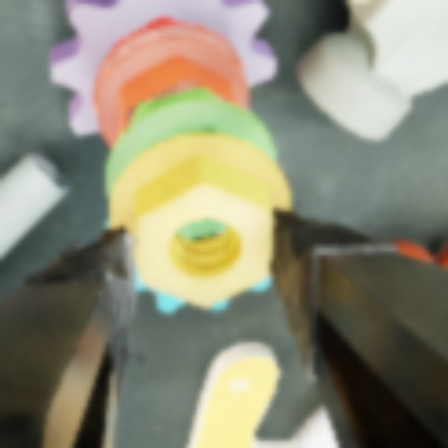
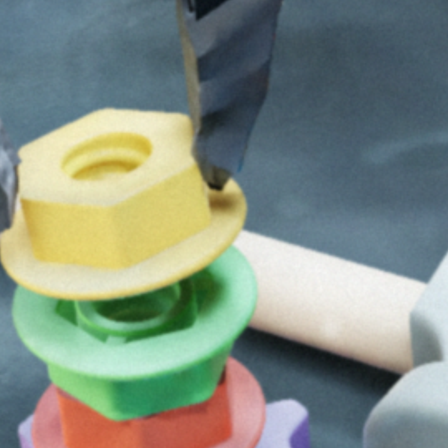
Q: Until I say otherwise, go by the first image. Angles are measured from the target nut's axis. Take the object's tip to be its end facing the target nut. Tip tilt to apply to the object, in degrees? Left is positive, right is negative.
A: +4°
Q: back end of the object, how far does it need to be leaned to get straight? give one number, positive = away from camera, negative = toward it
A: +8°
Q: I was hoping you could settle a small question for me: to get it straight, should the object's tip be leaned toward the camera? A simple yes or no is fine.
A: Yes
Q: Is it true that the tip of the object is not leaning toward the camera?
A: Yes
